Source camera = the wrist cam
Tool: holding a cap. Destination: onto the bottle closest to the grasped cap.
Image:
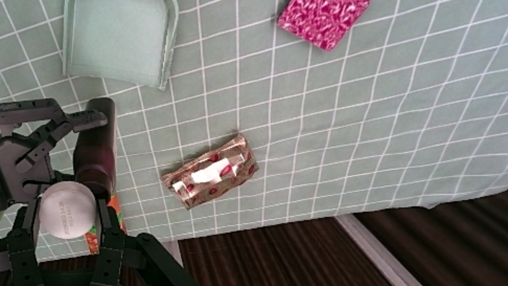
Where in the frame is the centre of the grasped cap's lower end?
(68,205)
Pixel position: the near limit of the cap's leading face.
(71,180)
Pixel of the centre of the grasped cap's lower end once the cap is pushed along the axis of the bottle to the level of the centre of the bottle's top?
(74,178)
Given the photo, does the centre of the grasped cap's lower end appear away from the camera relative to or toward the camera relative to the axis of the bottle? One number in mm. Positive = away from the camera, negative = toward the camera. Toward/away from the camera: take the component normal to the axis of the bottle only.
-17.0
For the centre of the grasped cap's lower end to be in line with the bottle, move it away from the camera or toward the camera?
away
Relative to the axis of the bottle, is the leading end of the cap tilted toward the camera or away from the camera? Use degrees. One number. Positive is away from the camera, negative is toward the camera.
12
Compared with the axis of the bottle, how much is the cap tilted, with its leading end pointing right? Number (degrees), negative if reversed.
-6
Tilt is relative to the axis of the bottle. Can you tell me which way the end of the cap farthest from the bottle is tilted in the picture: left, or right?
Right
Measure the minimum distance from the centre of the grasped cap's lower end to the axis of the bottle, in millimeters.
24.5 mm
